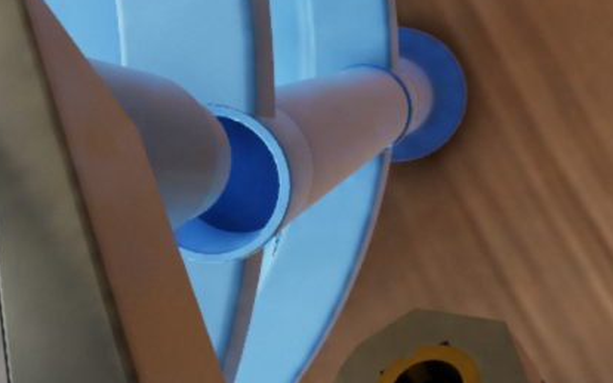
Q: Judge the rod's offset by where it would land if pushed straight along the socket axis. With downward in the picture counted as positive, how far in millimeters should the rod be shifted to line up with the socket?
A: +5 mm
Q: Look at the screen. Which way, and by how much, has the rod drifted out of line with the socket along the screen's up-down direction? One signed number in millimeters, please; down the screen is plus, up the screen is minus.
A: -5 mm
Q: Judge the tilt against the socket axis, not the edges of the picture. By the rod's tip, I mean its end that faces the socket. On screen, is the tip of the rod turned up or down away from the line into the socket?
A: down
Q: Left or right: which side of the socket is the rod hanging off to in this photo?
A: left
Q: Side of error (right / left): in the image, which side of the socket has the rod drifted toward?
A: Left
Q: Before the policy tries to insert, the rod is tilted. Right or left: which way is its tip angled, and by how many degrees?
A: Right, 3 degrees
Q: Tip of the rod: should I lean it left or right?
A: Left.
